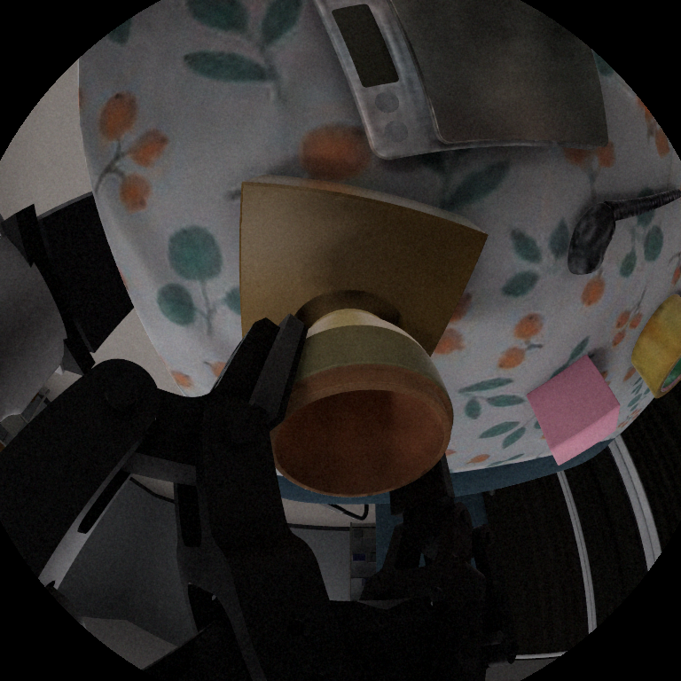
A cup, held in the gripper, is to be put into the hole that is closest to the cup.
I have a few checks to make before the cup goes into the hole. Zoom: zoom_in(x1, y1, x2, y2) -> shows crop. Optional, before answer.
zoom_in(160, 230, 520, 590)
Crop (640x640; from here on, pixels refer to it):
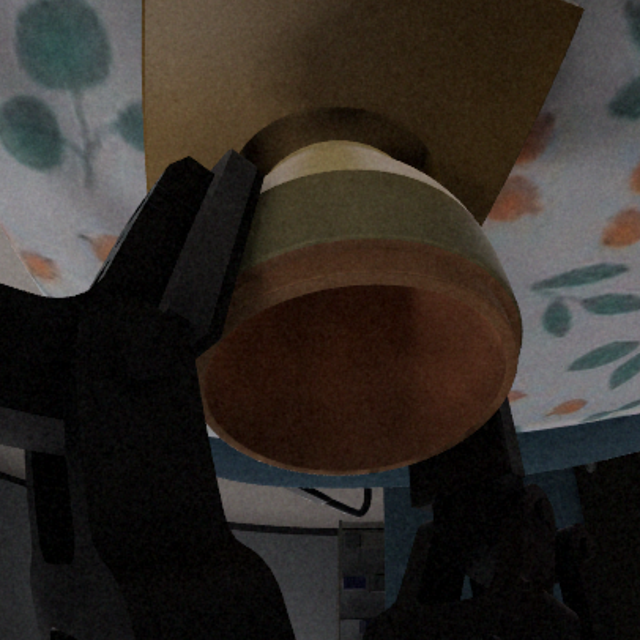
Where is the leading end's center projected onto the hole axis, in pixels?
(334, 219)
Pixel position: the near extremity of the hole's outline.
(335, 106)
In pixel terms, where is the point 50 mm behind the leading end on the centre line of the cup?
(355, 373)
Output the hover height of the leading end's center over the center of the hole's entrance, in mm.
7.0 mm
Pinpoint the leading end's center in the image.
(336, 215)
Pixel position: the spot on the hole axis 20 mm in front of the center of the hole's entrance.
(334, 257)
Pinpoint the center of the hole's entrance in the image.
(335, 200)
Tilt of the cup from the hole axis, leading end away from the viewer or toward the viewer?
Away
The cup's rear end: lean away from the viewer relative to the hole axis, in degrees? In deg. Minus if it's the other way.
-11
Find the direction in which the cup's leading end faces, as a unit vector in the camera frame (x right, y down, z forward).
[-0.03, -0.48, 0.88]
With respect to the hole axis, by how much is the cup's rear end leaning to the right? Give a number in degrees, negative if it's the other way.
4
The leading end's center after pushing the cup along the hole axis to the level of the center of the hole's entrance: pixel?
(336, 197)
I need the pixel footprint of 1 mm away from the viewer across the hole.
2.9
